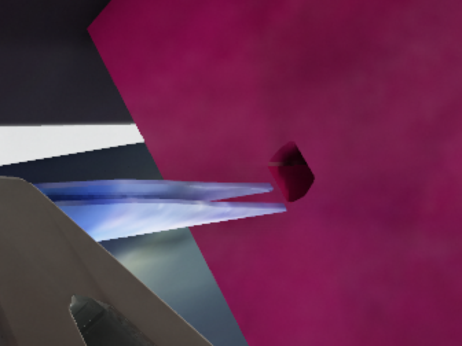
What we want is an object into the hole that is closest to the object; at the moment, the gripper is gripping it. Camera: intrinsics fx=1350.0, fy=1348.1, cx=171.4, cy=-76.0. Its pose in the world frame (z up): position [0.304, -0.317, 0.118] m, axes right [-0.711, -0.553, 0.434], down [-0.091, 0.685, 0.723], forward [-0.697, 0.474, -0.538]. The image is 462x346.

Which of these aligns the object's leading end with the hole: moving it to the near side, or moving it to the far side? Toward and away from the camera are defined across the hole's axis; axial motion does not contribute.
Near side
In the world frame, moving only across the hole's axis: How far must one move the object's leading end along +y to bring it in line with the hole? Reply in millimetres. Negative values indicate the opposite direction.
-2.6
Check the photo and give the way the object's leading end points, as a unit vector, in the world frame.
[-0.95, 0.26, -0.17]
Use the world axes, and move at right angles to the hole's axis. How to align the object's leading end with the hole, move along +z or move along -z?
-z
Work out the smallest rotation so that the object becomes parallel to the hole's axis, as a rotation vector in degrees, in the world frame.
[0, 10, 14]
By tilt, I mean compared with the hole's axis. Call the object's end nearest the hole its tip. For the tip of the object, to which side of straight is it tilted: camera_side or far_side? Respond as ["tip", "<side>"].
["tip", "far_side"]
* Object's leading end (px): (276,197)
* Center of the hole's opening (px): (291,172)
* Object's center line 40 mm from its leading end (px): (138,209)
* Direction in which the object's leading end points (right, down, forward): [0.45, 0.14, 0.88]
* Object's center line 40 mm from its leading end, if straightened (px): (56,209)
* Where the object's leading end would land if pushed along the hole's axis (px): (287,196)
